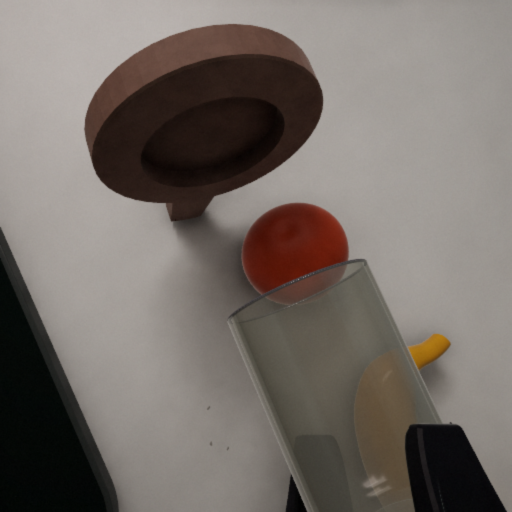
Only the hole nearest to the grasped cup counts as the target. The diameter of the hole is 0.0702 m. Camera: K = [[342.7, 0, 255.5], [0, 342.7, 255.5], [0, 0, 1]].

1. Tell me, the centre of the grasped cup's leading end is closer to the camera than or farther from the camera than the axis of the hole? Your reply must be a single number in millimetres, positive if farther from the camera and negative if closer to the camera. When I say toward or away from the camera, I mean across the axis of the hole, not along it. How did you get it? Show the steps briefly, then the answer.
Leading end at (296, 292), hole at (215, 149)
Gap along the axis ≈ 76.1 mm
Pushed straight in, it lands at (242, 149)
Its miss has a component of 9.1 px farther from the camera
Scale that way ≈ 1.03 px/mm
Offset = 9.1 / 1.03 = 8.8 mm
=> 8.8
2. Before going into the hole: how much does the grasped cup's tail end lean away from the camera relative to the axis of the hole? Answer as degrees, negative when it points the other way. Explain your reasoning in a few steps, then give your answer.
If it were straight, the grasped cup would be seen about 87° from end-on
It's seen about 81° from end-on
Its tail end leans 87 - 81 = 6° closer to the camera, so its leading end points farther from the camera
=> -6
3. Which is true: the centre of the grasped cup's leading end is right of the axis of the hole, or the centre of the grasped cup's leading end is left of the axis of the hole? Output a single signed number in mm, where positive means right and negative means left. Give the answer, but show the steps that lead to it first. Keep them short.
Leading end at (296, 292), hole at (215, 149)
Gap along the axis ≈ 76.1 mm
Pushed straight in, it lands at (242, 149)
Its miss has a component of 25.4 px right
Scale that way ≈ 2.04 px/mm
Offset = 25.4 / 2.04 = 12.5 mm
=> 12.5
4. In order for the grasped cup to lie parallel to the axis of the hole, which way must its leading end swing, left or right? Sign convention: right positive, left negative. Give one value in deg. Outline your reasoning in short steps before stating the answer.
Leading end at (296, 292)
50 mm back along its center line: (345, 401)
If it were straight, that would be at (337, 401)
The difference has a component of 6.4 px right
At about 2.36 px/mm, that's 6.4 / 2.36 = 2.7 mm
Its tail end leans asin(2.7 / 50) = 3° that way, so its leading end points left
=> 3
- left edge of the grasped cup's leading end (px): (228, 321)
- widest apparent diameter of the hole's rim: 150 px
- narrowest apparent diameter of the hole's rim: 79 px
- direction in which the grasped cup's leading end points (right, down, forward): [-0.37, -0.88, 0.29]
